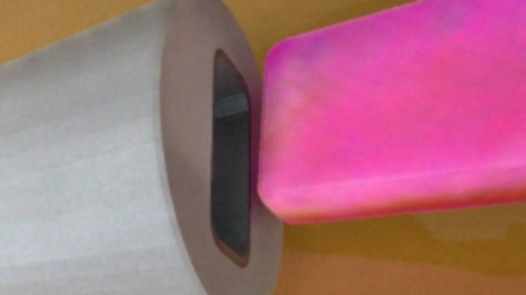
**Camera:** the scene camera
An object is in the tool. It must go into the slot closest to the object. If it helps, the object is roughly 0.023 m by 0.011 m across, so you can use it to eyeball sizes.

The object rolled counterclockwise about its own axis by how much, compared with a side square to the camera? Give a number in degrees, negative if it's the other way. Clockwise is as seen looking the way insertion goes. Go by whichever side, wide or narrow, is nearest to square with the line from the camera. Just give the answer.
-27
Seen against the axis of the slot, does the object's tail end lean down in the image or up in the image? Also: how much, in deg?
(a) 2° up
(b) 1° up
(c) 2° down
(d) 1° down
c
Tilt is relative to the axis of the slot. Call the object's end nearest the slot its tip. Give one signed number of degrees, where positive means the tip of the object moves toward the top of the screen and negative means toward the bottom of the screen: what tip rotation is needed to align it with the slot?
-2
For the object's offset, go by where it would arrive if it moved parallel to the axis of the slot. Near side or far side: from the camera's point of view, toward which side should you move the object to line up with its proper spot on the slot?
Near side
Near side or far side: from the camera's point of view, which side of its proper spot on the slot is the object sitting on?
Far side
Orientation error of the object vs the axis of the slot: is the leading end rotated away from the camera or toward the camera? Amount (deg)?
Away, 1°
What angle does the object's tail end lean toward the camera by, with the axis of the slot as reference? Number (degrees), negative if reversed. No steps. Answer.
1
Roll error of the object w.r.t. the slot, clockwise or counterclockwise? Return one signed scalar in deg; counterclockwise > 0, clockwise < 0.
1
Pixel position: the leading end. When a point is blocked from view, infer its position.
[268, 136]
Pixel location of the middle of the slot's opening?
[232, 158]
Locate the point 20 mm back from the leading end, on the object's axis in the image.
[476, 96]
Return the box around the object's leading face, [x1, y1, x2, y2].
[250, 41, 284, 229]
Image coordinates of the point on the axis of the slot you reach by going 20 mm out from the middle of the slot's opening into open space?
[446, 112]
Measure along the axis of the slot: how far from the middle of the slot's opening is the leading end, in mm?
1.9 mm
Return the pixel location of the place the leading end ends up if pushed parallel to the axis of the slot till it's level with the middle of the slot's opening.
[252, 140]
